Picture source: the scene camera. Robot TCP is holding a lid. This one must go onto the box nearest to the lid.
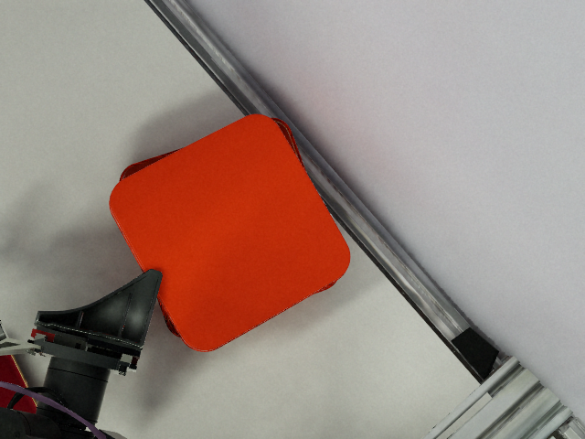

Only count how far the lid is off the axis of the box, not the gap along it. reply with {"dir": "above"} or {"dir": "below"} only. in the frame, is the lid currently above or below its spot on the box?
{"dir": "below"}
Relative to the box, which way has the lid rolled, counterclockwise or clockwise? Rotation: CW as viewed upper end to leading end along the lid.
Counterclockwise
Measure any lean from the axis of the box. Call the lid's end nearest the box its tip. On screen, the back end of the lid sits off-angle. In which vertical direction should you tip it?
Down
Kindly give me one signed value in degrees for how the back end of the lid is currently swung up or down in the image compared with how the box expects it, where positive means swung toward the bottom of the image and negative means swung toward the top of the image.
-5°
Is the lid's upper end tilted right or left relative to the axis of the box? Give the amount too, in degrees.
Right, 6°
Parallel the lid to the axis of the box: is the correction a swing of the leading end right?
Yes
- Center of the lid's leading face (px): (230, 230)
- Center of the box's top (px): (229, 225)
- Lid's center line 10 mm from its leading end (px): (231, 228)
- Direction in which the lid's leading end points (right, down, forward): [-0.16, 0.20, 0.97]
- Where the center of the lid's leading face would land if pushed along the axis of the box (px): (230, 233)
